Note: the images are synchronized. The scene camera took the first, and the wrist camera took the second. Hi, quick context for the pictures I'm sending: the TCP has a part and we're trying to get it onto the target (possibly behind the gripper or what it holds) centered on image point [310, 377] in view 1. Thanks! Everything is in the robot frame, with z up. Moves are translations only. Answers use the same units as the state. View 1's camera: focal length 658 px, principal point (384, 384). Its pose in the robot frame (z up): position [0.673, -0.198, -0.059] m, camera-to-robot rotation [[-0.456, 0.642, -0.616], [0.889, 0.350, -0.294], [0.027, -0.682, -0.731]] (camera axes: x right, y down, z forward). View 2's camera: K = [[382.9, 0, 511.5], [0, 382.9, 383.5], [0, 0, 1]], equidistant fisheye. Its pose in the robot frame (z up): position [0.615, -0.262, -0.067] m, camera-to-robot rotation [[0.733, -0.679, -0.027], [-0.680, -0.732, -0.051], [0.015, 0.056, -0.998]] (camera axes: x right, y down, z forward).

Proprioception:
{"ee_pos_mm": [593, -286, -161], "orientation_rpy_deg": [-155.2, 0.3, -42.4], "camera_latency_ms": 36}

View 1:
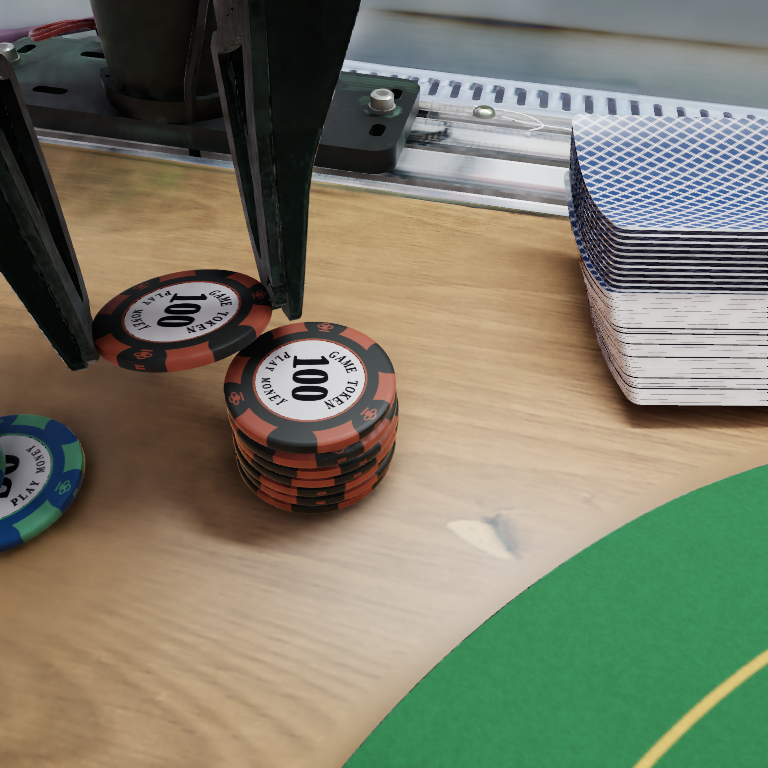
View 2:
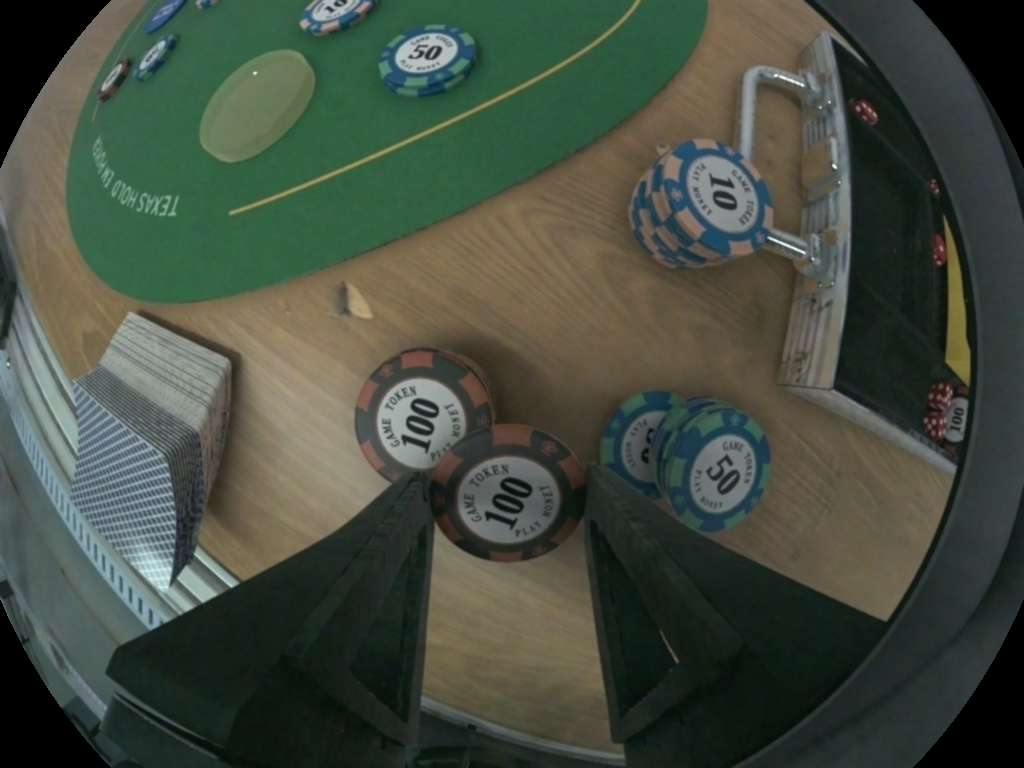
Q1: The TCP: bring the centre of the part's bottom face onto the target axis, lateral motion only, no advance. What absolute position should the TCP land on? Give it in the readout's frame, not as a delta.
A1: [587, -257, -161]
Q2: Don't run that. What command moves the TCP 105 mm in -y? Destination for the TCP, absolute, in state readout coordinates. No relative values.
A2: [593, -391, -161]
